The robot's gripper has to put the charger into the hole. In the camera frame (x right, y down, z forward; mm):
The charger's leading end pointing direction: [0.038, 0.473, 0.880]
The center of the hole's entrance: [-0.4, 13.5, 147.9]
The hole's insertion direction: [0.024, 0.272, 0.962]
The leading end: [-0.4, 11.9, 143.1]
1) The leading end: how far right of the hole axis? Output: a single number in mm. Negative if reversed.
0

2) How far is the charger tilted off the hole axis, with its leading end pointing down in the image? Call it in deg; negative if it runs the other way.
12

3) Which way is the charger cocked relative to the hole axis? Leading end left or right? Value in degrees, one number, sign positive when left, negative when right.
-1
